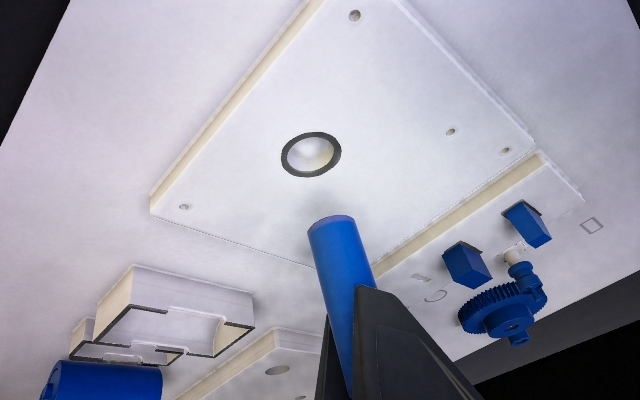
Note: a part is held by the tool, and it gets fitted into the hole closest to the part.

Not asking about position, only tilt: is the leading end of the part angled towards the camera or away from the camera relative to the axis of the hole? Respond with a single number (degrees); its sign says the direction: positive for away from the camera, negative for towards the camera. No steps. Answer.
-9
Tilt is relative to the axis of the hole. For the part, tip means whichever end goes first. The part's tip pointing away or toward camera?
toward
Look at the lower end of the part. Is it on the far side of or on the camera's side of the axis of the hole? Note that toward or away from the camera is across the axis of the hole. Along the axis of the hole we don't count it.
Far side
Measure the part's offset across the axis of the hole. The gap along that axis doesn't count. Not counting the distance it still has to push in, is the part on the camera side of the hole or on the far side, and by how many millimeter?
On the far side, 4 mm.
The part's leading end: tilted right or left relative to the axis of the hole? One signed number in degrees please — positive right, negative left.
-1
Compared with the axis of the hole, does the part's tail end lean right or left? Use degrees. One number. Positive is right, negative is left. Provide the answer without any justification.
+1
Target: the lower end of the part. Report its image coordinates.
(331,227)
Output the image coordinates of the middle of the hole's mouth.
(310,155)
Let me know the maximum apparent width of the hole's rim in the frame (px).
48
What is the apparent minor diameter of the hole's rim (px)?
35
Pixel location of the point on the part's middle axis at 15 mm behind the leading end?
(343,270)
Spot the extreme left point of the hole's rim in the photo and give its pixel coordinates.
(287,162)
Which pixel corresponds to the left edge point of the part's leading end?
(307,234)
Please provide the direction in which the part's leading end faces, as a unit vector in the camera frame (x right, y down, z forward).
[-0.24, -0.83, 0.51]
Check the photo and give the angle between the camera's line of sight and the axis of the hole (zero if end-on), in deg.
44
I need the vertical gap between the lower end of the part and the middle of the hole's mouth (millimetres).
30
